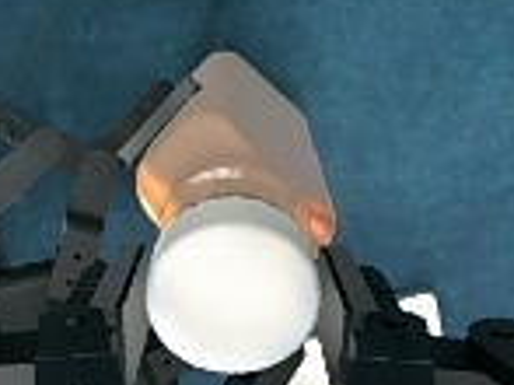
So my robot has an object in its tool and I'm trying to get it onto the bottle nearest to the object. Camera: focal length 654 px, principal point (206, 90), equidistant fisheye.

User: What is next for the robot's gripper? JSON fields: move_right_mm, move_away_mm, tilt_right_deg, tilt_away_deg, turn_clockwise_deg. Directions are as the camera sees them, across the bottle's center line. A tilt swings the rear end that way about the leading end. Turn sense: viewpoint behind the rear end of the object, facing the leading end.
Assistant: {"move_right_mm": -0.3, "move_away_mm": -0.2, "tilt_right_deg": -1, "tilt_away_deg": -2, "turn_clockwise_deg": 0}
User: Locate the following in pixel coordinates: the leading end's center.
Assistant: (233, 272)
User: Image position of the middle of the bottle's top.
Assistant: (233, 253)
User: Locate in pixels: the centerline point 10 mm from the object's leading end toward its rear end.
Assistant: (233, 293)
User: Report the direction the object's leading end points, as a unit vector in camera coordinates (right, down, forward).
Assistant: [0.04, -0.23, 0.97]
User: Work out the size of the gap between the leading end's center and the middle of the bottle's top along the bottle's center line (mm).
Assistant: 10 mm
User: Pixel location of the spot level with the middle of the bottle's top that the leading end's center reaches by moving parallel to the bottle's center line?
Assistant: (234, 254)
